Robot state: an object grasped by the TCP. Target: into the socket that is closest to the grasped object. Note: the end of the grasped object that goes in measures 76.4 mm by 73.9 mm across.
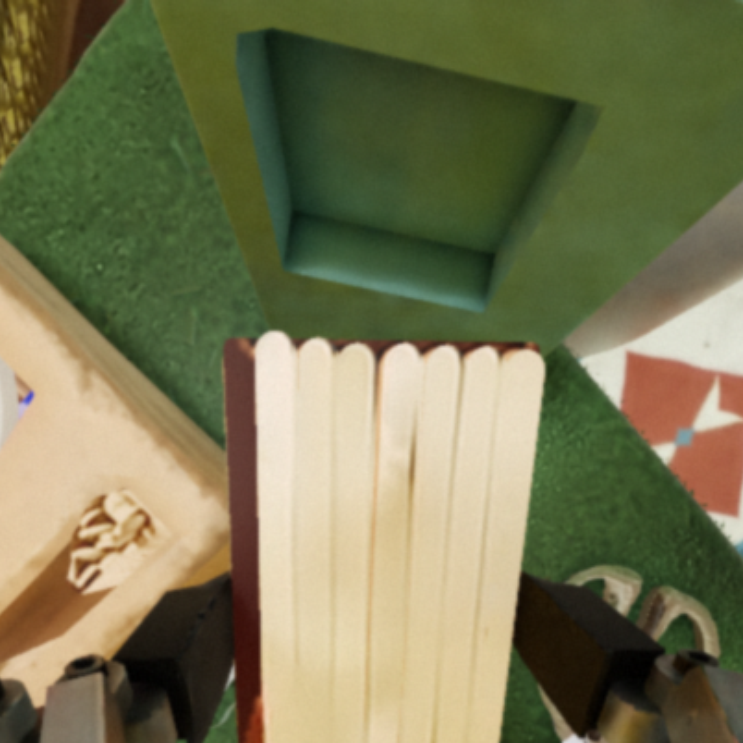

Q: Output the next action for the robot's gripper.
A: Swing the object's back end 10 degrees left and 5 degrees closer to the camera, pivoting on its leading end. Shift the object 1.1 mm left and 3.6 mm closer to the camera. Then slide it straight in.
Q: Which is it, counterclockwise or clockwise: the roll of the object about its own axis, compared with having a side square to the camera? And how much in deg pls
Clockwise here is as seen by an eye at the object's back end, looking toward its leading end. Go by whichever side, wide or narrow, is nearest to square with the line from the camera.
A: 5 degrees clockwise
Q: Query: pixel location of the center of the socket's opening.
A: (397, 214)
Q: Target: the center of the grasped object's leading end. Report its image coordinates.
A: (371, 380)
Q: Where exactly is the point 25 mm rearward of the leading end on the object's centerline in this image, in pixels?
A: (370, 464)
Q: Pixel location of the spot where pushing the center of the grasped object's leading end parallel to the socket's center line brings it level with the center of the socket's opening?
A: (399, 224)
